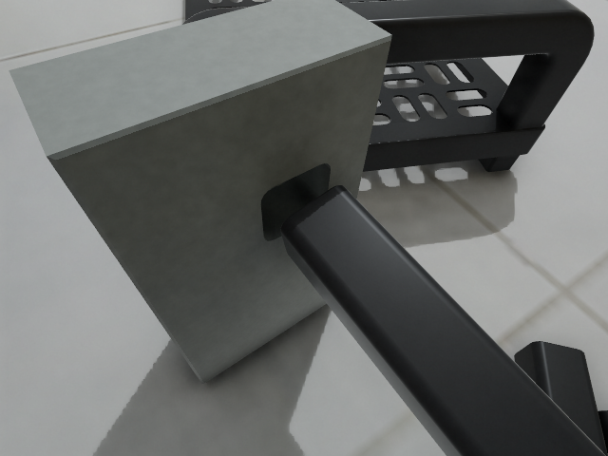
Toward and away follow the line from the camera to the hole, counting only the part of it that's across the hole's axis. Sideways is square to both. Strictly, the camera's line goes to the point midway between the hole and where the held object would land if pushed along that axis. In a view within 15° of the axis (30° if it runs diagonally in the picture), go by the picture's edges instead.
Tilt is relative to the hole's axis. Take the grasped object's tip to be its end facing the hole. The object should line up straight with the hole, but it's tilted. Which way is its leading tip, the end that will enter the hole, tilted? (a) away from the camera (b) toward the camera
b
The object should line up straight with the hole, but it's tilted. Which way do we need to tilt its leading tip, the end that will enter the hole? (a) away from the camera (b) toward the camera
a
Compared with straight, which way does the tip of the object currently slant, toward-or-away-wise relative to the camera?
Toward the camera
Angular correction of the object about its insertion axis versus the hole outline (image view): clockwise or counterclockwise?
clockwise
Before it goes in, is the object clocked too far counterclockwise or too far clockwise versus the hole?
counterclockwise
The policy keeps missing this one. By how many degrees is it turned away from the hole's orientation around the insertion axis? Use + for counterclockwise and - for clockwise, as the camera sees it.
10.7°
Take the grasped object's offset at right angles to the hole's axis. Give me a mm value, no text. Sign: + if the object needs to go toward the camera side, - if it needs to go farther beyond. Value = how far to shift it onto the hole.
1.9
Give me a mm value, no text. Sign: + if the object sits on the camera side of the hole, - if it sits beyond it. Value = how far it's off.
-1.9
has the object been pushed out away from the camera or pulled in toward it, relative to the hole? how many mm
pushed out away from the camera, 1.9 mm
